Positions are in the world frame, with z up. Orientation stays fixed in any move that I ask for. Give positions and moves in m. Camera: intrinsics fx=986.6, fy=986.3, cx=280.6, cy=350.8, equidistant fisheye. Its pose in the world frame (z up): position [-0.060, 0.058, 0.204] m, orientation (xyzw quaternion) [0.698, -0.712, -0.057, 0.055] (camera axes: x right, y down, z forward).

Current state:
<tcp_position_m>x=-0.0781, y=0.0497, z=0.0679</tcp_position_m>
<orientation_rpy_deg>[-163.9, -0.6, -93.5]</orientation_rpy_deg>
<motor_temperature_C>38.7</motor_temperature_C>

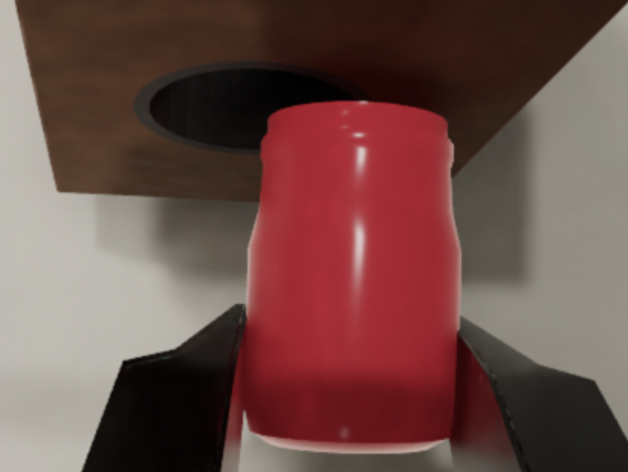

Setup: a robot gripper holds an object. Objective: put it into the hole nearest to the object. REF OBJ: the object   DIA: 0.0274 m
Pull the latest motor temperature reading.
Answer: 38.7 C
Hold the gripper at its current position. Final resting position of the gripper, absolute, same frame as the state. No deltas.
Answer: x=-0.0781, y=0.0497, z=0.0679
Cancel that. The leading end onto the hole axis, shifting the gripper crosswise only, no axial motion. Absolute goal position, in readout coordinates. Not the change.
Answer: x=-0.0792, y=0.0635, z=0.0629
